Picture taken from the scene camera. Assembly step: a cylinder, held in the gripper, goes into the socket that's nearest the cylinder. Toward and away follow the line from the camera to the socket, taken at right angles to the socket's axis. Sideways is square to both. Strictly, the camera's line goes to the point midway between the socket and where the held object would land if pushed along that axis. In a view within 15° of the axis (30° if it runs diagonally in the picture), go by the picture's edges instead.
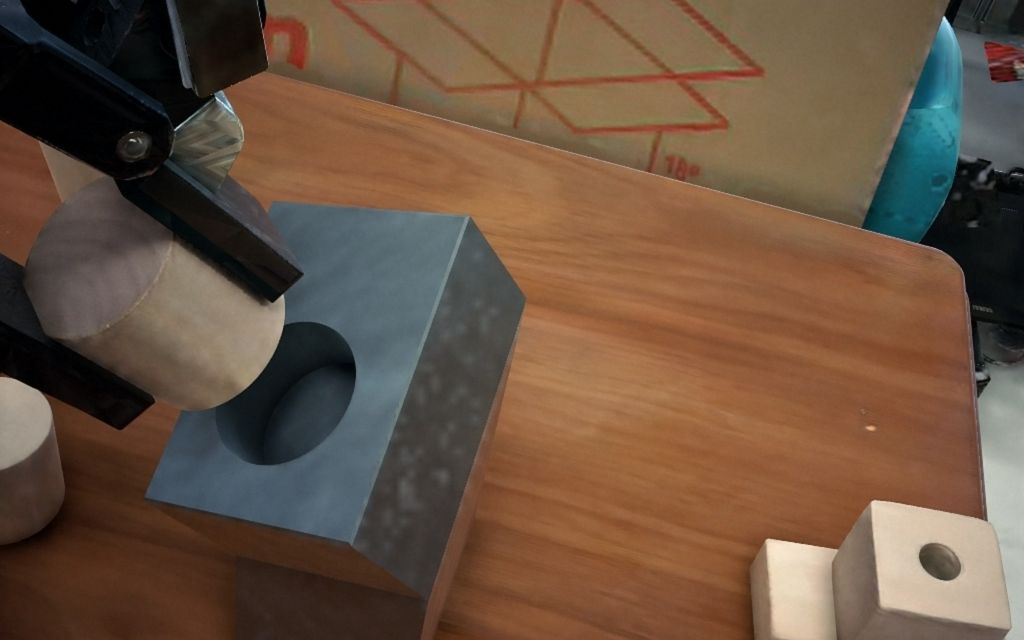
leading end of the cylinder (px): (214, 332)
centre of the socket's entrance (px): (284, 391)
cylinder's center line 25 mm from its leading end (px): (116, 269)
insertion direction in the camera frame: [0.34, 0.47, 0.82]
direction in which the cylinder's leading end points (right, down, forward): [0.40, 0.40, 0.82]
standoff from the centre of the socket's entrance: 24 mm
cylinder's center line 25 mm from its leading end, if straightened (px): (127, 258)
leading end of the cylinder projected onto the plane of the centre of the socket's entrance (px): (283, 391)

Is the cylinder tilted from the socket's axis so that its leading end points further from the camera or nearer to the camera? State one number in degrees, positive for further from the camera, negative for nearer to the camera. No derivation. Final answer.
0
